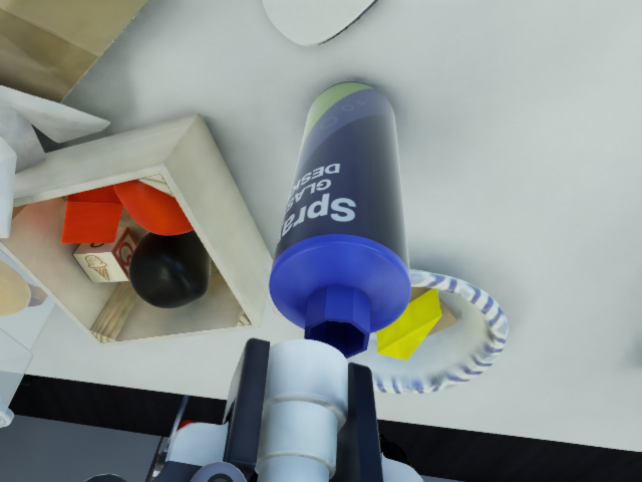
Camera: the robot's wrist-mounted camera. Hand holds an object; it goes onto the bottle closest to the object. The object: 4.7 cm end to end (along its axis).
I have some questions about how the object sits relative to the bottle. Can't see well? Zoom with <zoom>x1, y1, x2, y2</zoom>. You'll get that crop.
<zoom>150, 192, 440, 482</zoom>
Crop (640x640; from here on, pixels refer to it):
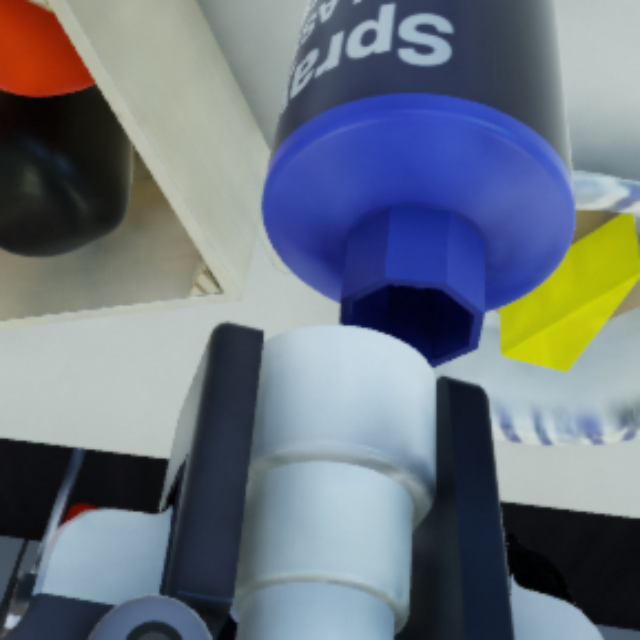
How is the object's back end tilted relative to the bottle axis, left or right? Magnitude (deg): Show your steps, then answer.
Leading end at [338, 382]
30 mm back along its center line: [320, 607]
If it were straight, that would be at [310, 607]
The difference has a component of 10.1 px right
At about 8.62 px/mm, that's 10.1 / 8.62 = 1.2 mm
Its back end leans asin(1.2 / 30) = 2° that way, so its leading end points left
=> Right, 2°
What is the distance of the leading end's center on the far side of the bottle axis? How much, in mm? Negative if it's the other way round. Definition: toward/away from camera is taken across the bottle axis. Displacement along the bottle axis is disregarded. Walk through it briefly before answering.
Leading end at [338, 382], bottle at [410, 325]
Gap along the axis ≈ 9.6 mm
Pushed straight on, it lands at [345, 326]
Its miss has a component of 7.1 px away from the camera
Scale that way ≈ 4.11 px/mm
Offset = 7.1 / 4.11 = 1.7 mm
=> 1.7
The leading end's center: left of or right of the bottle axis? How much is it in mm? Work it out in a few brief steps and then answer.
Leading end at [338, 382], bottle at [410, 325]
Gap along the axis ≈ 9.6 mm
Pushed straight on, it lands at [345, 326]
Its miss has a component of 64.5 px left
Scale that way ≈ 6.81 px/mm
Offset = 64.5 / 6.81 = 9.5 mm
=> Left, 9.5 mm
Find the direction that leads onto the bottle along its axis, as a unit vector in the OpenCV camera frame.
[0.08, -0.65, 0.75]
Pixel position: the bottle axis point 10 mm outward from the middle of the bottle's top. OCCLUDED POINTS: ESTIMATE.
[406, 385]
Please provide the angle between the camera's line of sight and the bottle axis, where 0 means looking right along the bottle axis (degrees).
54°
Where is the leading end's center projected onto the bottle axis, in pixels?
[406, 382]
